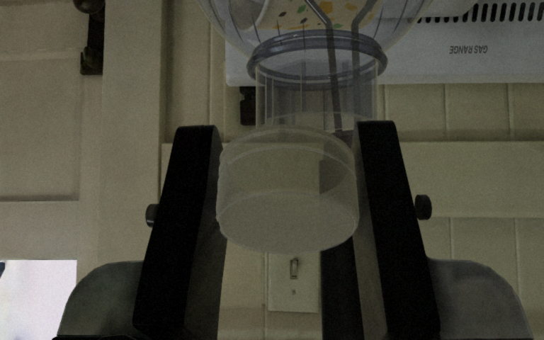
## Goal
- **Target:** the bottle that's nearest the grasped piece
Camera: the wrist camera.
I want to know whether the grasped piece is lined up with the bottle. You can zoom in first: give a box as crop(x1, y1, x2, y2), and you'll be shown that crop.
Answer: crop(100, 0, 420, 320)
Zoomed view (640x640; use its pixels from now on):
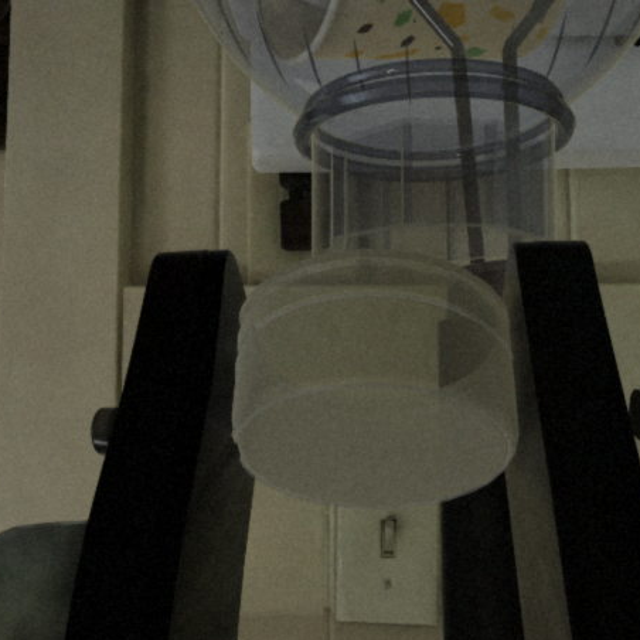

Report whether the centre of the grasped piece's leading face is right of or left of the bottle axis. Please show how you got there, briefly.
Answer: Leading end at (373, 338), bottle at (431, 245)
Gap along the axis ≈ 9.5 mm
Pushed straight on, it lands at (372, 246)
Its miss has a component of 59.0 px left
Scale that way ≈ 9.78 px/mm
Offset = 59.0 / 9.78 = 6.0 mm
Answer: left

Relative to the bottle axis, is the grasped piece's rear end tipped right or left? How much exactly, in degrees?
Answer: 1° right

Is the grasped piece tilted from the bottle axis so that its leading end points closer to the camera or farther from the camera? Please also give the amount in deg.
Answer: 31° farther
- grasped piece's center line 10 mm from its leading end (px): (372, 425)
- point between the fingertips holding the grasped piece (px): (373, 302)
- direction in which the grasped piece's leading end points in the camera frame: [0.03, -0.82, 0.57]
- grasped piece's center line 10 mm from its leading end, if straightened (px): (373, 437)
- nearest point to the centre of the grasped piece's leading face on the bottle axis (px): (432, 338)
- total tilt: 31°
